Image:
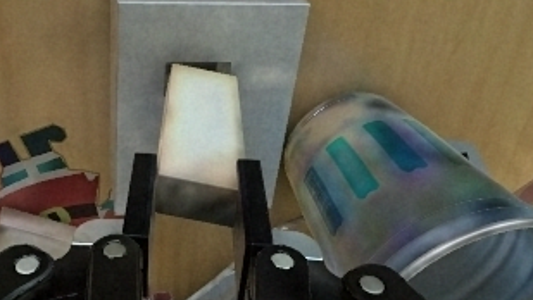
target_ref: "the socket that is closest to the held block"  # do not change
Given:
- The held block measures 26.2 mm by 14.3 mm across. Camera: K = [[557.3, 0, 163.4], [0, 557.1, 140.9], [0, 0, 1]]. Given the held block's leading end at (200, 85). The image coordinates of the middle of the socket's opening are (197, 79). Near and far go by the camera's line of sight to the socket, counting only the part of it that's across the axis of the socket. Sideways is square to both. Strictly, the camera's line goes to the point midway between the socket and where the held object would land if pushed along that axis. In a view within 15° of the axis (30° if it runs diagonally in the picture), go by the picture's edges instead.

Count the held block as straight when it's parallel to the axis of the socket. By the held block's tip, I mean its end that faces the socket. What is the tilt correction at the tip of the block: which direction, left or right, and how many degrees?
Left, 11.3°

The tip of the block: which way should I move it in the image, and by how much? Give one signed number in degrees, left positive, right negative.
11.3°

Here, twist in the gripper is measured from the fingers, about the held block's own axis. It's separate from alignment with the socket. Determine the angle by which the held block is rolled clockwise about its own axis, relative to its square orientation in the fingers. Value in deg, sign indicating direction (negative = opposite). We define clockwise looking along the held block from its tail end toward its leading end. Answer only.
9.3

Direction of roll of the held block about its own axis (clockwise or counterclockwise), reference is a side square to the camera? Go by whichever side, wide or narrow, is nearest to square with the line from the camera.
clockwise

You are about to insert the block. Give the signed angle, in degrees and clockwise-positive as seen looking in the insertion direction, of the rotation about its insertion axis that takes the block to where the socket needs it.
-7.7°

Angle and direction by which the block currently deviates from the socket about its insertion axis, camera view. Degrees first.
7.7° clockwise
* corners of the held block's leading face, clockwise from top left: (172, 62), (237, 76), (228, 107), (165, 94)
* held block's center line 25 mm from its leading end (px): (200, 115)
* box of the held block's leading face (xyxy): [165, 62, 237, 107]
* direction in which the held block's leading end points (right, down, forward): [0.07, -0.53, 0.85]
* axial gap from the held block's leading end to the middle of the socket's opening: 5.5 mm
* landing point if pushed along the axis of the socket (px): (198, 79)
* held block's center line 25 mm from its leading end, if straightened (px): (214, 114)
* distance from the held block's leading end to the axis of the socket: 0.5 mm
